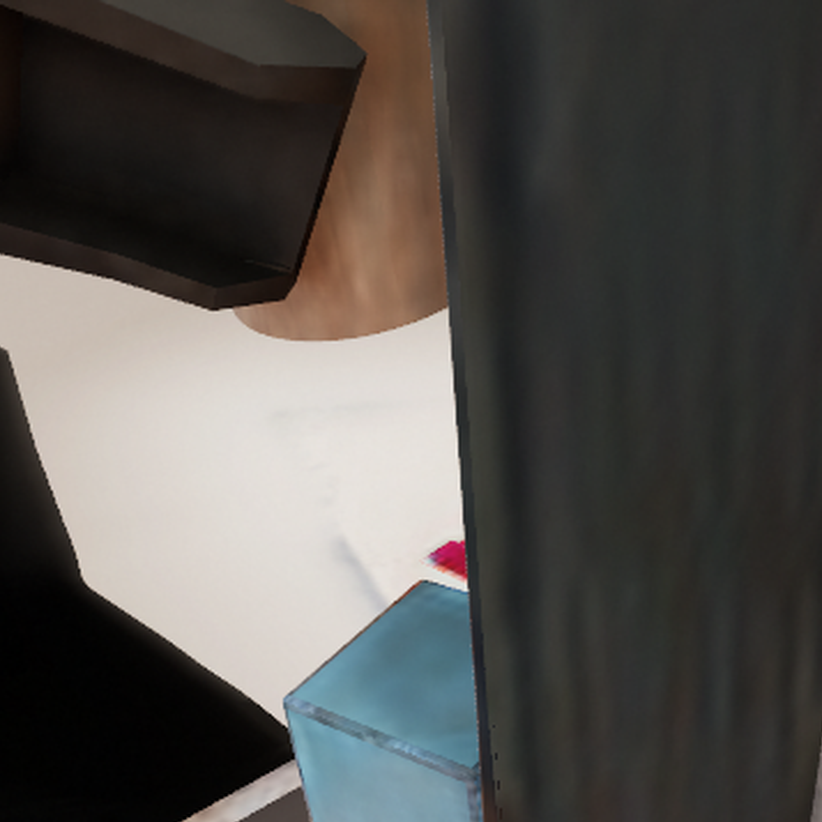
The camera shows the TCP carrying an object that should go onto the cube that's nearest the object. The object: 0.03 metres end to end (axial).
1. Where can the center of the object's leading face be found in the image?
[366, 268]

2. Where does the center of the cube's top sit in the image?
[444, 665]

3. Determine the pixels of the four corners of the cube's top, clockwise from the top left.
[274, 697], [418, 572], [616, 632], [477, 781]

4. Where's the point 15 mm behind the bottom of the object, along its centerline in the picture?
[336, 118]

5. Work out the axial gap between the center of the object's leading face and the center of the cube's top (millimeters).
46.1

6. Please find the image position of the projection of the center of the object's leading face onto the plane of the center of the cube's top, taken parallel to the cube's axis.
[415, 626]

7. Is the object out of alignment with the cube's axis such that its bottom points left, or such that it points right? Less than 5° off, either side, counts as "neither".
neither

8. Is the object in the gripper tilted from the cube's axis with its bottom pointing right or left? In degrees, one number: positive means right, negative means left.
3

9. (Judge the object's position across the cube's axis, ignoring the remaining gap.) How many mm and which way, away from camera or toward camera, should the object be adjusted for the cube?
9.1 mm toward the camera.

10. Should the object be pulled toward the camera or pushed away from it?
pulled

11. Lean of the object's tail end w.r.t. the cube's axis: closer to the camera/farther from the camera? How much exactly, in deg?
5° closer

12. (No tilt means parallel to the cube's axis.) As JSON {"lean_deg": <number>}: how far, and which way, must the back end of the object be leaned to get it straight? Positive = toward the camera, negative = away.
{"lean_deg": -5}
